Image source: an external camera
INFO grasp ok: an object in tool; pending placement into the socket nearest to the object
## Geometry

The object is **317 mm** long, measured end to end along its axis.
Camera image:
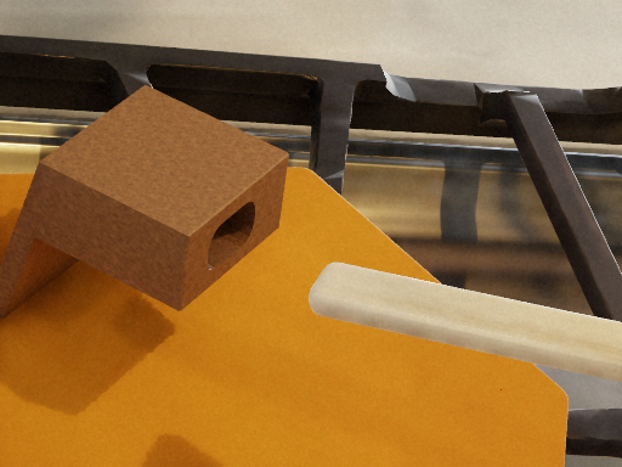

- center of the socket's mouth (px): (231, 235)
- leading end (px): (315, 285)
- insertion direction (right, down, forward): [-0.84, -0.41, 0.36]
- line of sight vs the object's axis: 73.9°
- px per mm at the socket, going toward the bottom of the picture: 4.2
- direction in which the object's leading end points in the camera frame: [-0.94, -0.21, 0.28]
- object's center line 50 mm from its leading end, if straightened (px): (503, 379)
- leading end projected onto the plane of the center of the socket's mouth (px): (218, 237)

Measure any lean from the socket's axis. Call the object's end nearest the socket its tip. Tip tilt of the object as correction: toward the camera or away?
As correction, the tip should be tilted 4.2° away from the camera.

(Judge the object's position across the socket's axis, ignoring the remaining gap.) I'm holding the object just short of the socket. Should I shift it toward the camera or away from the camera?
I should shift it away from the camera.

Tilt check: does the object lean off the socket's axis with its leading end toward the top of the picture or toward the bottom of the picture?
down

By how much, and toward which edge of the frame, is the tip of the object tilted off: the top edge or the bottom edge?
13.0° toward the bottom edge
